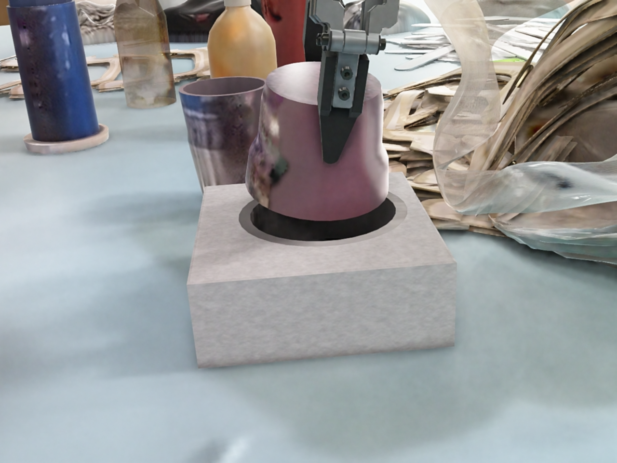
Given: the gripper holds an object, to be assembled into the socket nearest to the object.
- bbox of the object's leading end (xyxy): [245, 149, 387, 220]
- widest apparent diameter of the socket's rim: 146 px
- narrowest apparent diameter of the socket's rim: 54 px
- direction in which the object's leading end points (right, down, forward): [-0.05, 0.83, 0.55]
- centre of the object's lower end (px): (316, 182)
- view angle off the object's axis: 60.5 deg
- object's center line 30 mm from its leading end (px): (320, 135)
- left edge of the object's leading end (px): (245, 179)
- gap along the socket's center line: 17.1 mm
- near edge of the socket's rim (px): (324, 241)
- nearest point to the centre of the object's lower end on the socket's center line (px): (321, 183)
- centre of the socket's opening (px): (322, 211)
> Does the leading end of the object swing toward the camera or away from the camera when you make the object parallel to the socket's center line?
toward
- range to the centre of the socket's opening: 41.6 cm
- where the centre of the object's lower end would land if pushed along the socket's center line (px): (318, 209)
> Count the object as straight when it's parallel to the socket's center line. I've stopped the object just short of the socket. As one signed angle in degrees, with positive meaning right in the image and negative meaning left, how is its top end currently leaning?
6.1°
